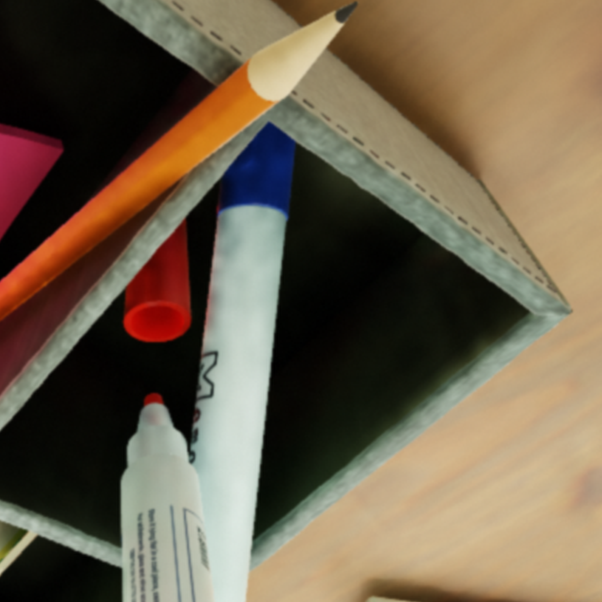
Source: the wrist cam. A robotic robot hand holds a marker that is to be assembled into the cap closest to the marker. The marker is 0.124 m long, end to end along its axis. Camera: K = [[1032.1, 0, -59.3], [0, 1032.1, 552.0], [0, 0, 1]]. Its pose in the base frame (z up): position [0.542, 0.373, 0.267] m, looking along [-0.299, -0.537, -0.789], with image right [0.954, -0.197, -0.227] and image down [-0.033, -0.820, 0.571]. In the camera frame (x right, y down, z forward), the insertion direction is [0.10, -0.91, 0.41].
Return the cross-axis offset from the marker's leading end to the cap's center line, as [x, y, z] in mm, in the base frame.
[0.2, -3.1, -1.8]
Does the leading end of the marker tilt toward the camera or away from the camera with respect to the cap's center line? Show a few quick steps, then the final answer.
If it were straight, the marker would be seen about 57° from end-on
It's seen about 35° from end-on
Its rear end leans 57 - 35 = 22° toward the camera, so its leading end points away from the camera
Final answer: Away
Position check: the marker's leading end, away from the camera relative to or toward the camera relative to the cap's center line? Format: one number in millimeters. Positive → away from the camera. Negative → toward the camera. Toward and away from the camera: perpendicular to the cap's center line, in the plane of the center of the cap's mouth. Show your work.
Leading end at [153, 398], cap at [157, 322]
Gap along the axis ≈ 23.0 mm
Pushed straight in, it lands at [154, 313]
Its miss has a component of 9.6 px toward the camera
Scale that way ≈ 2.74 px/mm
Offset = 9.6 / 2.74 = 3.5 mm
Final answer: -3.5
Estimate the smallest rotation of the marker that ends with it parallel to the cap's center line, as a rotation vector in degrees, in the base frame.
[21, -5, -3]
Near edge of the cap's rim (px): [157, 305]
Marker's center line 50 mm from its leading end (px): [164, 555]
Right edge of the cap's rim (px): [184, 321]
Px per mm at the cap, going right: 4.4
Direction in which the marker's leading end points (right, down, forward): [0.11, -0.68, 0.72]
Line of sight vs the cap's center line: 53°
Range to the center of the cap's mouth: 24.9 cm
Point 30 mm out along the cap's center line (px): [155, 434]
